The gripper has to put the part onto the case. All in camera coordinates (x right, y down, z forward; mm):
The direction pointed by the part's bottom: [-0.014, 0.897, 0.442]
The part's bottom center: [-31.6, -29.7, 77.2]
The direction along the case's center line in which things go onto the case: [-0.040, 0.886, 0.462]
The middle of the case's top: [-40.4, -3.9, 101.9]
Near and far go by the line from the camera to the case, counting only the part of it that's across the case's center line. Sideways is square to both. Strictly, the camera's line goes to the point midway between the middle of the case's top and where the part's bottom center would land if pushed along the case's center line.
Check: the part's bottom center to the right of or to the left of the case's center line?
right
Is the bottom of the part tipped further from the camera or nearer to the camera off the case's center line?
nearer
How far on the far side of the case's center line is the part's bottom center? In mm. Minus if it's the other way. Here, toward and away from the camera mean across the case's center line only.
-12
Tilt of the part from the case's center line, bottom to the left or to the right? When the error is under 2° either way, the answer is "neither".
neither
